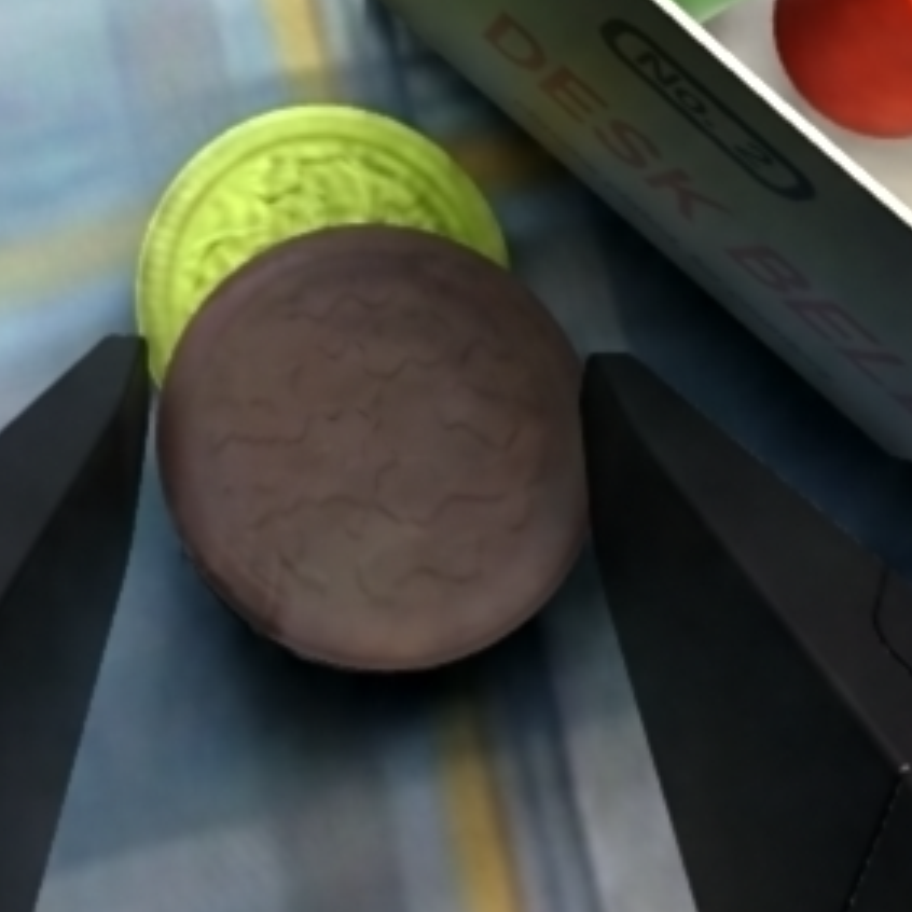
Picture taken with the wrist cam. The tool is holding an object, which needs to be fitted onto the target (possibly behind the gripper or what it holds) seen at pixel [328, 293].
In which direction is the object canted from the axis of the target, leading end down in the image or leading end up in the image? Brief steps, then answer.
Leading end at (373, 438)
10 mm back along its center line: (379, 411)
If it were straight, that would be at (384, 452)
The difference has a component of 39.5 px up in the image
At about 10.61 px/mm, that's 39.5 / 10.61 = 3.7 mm
Its back end leans asin(3.7 / 10) = 22° that way, so its leading end points down in the image
Answer: down

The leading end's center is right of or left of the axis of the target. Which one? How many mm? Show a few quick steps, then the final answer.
Leading end at (373, 438), target at (328, 293)
Gap along the axis ≈ 10.5 mm
Pushed straight on, it lands at (364, 426)
Its miss has a component of 34.9 px right
Scale that way ≈ 8.6 px/mm
Offset = 34.9 / 8.6 = 4.1 mm
Answer: right, 4.1 mm

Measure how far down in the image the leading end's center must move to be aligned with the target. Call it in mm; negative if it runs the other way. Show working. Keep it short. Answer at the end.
Leading end at (373, 438), target at (328, 293)
Gap along the axis ≈ 10.5 mm
Pushed straight on, it lands at (364, 426)
Its miss has a component of 133.5 px down in the image
Scale that way ≈ 8.79 px/mm
Offset = 133.5 / 8.79 = 15.2 mm
Answer: -15.2

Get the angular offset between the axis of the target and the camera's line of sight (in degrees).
4°
